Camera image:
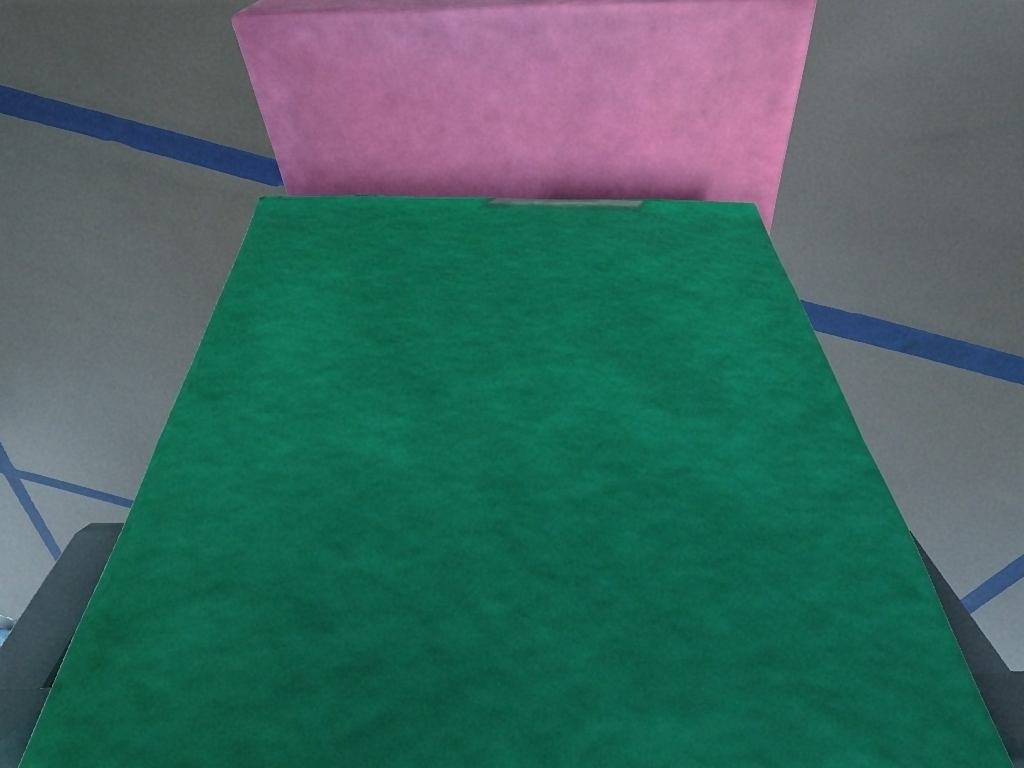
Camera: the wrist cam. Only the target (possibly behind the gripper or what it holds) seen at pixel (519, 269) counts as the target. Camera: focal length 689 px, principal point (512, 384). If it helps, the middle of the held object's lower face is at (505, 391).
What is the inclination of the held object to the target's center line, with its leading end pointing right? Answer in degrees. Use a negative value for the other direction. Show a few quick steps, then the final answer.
Leading end at (505, 391)
30 mm back along its center line: (519, 638)
If it were straight, that would be at (437, 627)
The difference has a component of 82.3 px right
At about 11.38 px/mm, that's 82.3 / 11.38 = 7.2 mm
Its tail end leans asin(7.2 / 30) = 14° that way, so its leading end points left
Answer: -14

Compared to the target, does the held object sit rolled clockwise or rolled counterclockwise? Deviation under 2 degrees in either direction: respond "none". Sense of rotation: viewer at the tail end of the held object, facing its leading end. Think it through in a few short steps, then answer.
Across its leading end, its midline runs from (304, 392) to (699, 390)
Matched to the target, that would run from (309, 409) to (704, 373)
So it's rolled about 7° clockwise
Answer: Clockwise

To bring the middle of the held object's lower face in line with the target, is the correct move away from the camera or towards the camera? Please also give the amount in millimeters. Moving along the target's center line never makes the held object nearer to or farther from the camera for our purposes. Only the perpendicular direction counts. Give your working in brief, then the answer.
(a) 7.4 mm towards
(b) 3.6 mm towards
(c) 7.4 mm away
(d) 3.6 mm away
Leading end at (505, 391), target at (519, 269)
Gap along the axis ≈ 13.7 mm
Pushed straight on, it lands at (526, 319)
Its miss has a component of 46.2 px away from the camera
Scale that way ≈ 6.21 px/mm
Offset = 46.2 / 6.21 = 7.4 mm
Answer: a

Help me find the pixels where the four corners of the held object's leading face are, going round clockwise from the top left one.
(253, 194), (765, 200), (658, 510), (335, 516)

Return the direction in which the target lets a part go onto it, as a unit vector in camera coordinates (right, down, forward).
[0.19, -0.68, 0.71]

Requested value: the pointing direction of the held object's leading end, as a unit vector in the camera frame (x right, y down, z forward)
[-0.05, -0.72, 0.69]
